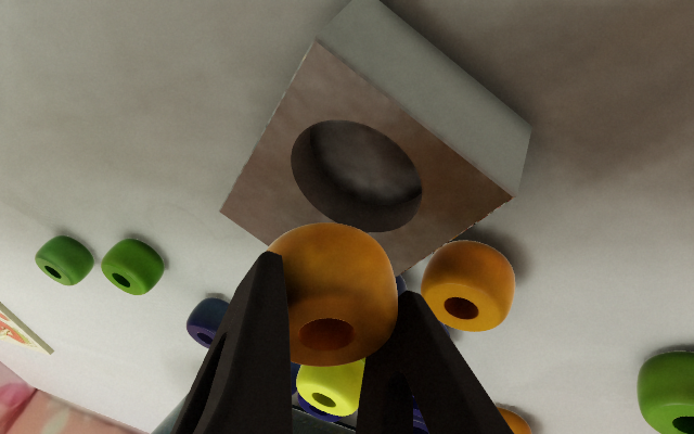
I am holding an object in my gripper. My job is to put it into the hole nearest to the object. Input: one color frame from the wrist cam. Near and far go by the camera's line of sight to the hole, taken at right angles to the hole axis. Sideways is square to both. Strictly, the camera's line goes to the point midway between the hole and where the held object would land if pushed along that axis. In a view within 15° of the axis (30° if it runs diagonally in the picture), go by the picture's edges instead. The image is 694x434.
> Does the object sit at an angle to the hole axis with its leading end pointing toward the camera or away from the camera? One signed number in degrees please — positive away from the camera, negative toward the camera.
12

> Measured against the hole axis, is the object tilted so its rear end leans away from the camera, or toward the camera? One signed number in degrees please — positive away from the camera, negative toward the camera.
-12

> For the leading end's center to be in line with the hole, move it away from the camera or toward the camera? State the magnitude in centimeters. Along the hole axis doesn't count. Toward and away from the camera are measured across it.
Toward, 0.37 cm

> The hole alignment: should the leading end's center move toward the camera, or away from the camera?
Toward

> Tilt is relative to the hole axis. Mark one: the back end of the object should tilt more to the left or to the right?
left

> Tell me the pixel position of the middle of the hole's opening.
[353, 181]

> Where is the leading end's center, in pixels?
[324, 261]

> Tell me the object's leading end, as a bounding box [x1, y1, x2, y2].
[264, 217, 383, 298]

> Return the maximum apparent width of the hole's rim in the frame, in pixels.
141 px

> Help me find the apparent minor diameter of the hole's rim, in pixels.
100 px

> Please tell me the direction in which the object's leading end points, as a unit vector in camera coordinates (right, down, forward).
[-0.06, -0.68, 0.73]

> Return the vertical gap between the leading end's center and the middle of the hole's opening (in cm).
2.18 cm

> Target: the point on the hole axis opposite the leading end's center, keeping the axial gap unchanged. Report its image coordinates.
[315, 244]

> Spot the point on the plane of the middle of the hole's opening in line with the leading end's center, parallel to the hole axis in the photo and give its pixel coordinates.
[360, 197]

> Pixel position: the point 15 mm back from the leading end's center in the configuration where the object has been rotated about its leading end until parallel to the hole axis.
[293, 316]
